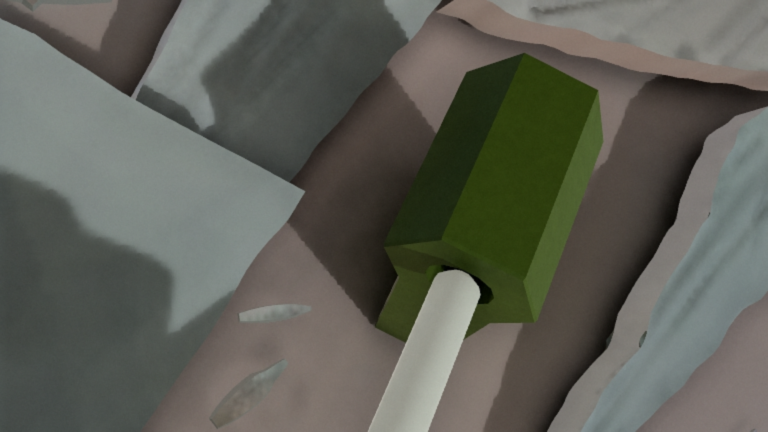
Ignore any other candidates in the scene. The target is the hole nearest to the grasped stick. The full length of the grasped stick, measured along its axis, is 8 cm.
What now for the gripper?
Swing the grasped stick's tail end 10° farther from the camera, pivoting on its leading end. Shift the grasped stick 3.5 mm farther from the camera. Then slide it straight in.
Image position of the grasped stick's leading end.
[460, 278]
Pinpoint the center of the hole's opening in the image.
[459, 285]
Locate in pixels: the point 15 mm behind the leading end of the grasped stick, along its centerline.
[425, 365]
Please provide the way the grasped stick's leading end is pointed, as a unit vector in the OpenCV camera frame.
[0.37, -0.72, 0.59]
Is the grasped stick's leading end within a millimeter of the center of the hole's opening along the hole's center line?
Yes
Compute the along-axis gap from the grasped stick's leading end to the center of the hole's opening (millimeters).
0.6
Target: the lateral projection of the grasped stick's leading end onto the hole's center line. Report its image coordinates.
[457, 288]
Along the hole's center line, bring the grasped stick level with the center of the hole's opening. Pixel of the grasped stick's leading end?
[461, 275]
